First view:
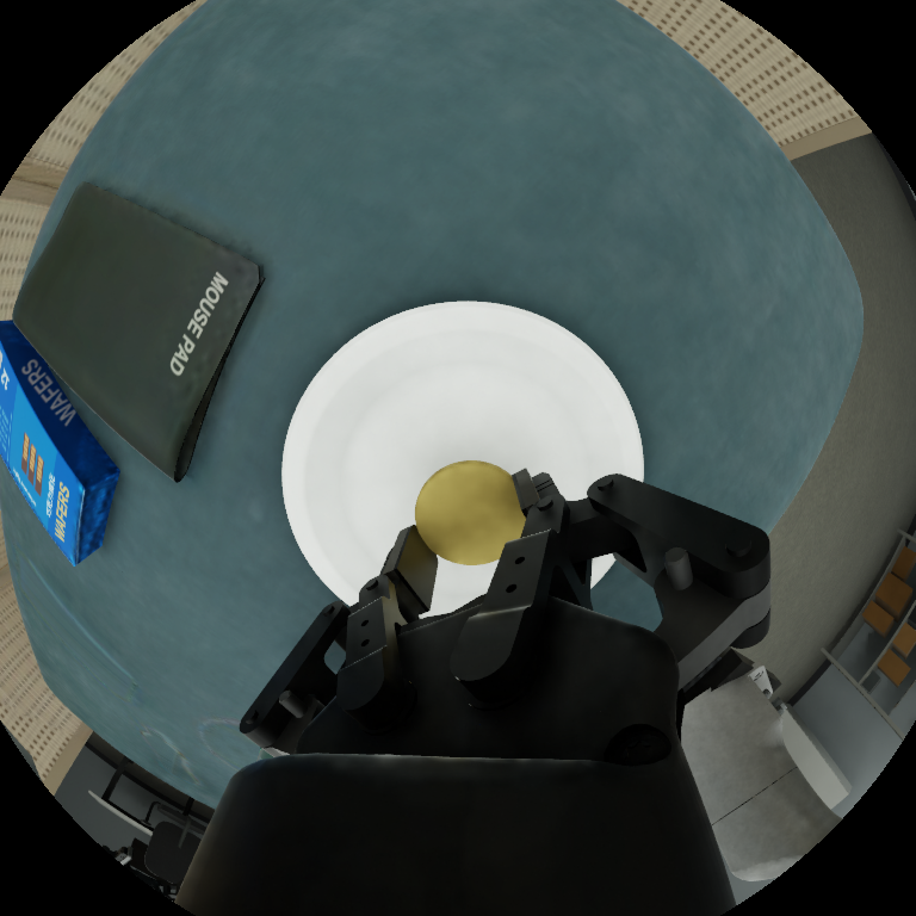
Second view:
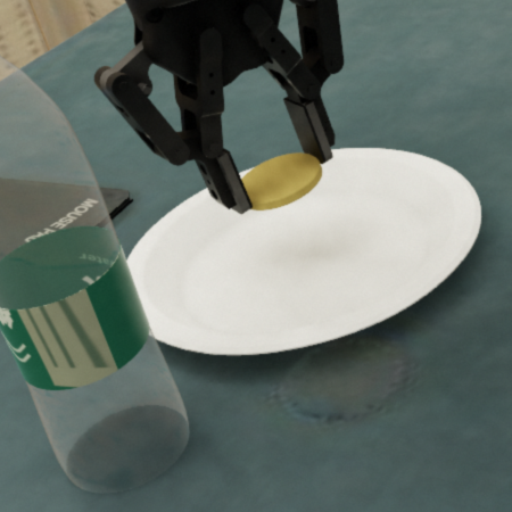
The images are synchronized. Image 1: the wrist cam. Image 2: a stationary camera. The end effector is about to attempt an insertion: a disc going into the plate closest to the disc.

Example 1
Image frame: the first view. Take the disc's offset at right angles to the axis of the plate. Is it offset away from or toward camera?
Toward

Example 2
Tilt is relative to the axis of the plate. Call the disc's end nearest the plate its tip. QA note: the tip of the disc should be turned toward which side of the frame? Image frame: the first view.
Left
